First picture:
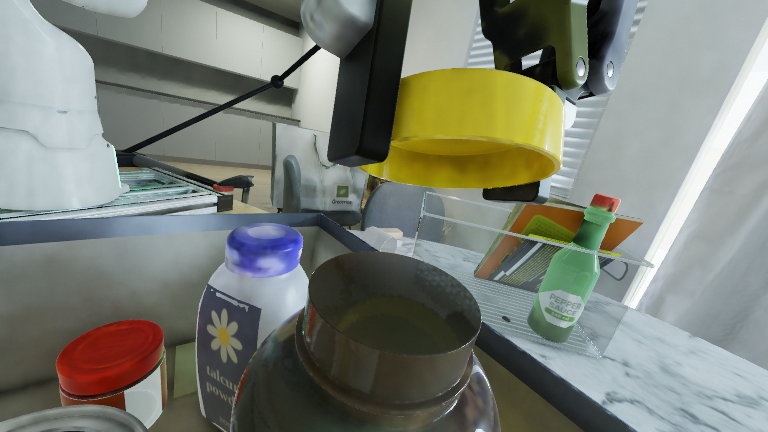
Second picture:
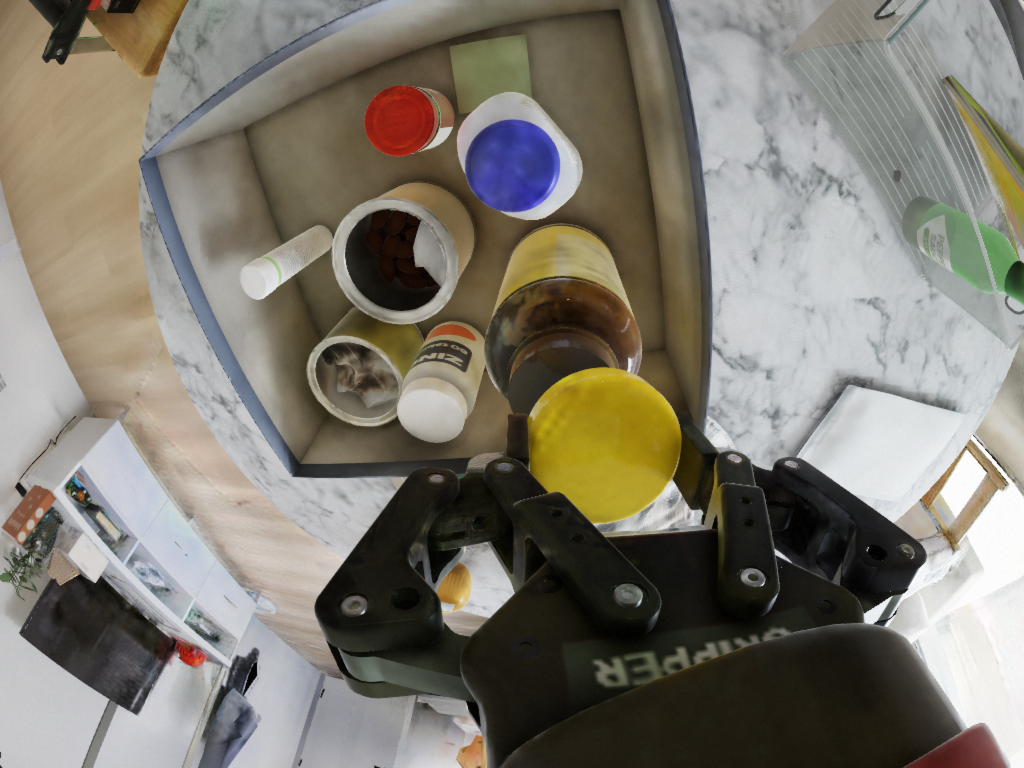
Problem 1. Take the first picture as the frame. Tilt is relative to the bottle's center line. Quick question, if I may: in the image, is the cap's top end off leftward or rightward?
It is off 9° leftward.
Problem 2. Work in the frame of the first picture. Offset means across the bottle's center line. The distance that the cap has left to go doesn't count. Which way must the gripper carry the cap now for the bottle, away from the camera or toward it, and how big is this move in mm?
Toward the camera, 12.3 mm.
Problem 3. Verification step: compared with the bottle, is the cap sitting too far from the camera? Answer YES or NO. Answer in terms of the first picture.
YES
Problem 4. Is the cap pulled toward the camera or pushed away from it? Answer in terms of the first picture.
pushed
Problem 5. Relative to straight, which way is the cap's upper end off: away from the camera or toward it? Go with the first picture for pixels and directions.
Its upper end is off away from the camera.
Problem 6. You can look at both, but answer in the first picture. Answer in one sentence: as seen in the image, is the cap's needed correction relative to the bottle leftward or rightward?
Its needed correction is leftward.
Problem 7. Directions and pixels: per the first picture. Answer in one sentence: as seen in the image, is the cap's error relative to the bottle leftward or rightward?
Its error is rightward.
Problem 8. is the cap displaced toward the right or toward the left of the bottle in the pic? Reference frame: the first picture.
toward the right
